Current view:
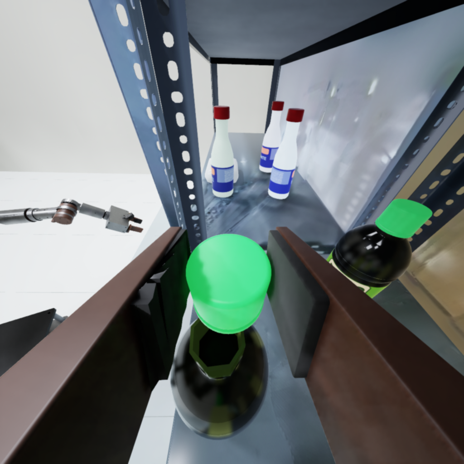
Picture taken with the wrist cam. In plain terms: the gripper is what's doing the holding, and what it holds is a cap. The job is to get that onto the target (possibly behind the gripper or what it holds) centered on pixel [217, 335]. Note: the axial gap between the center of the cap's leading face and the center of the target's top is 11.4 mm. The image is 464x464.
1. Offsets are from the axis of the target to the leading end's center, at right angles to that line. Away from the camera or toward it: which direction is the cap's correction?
Toward the camera.

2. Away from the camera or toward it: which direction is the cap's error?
Away from the camera.

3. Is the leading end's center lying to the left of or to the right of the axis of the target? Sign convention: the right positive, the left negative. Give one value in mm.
5.5
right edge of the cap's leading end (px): (262, 292)
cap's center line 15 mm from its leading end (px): (228, 277)
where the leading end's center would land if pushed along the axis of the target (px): (228, 305)
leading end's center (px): (228, 294)

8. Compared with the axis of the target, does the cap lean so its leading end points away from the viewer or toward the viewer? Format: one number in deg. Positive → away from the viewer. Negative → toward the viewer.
3
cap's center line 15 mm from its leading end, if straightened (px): (229, 275)
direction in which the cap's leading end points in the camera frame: [-0.02, 0.70, 0.72]
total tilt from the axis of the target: 3 degrees
